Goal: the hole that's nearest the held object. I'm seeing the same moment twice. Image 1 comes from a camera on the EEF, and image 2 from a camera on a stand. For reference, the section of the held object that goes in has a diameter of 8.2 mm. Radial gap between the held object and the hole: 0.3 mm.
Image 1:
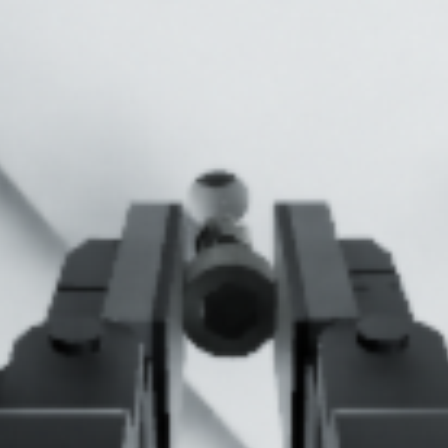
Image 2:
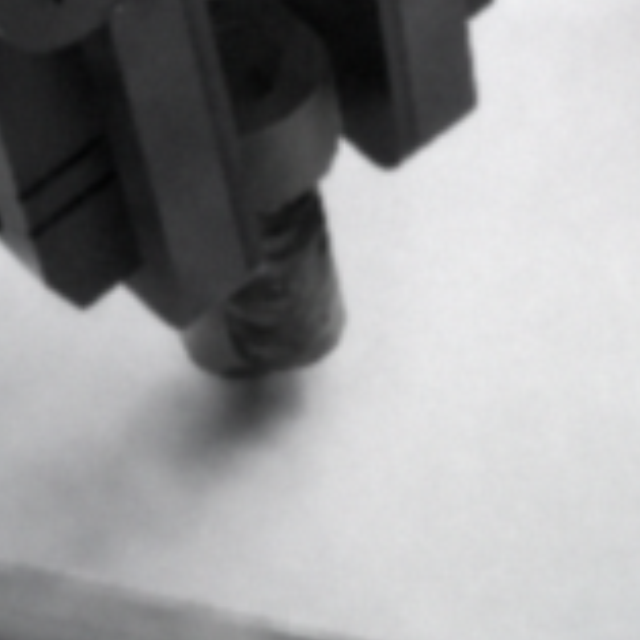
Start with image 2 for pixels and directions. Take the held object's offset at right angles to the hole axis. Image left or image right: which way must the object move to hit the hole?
Image left

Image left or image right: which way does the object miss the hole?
Image right

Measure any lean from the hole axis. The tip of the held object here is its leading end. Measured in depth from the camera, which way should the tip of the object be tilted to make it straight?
Away from the camera

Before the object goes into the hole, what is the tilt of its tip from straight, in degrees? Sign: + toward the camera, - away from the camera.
+7.6°

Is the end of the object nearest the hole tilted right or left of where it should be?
right

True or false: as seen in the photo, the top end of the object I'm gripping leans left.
True

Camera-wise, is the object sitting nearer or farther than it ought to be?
nearer
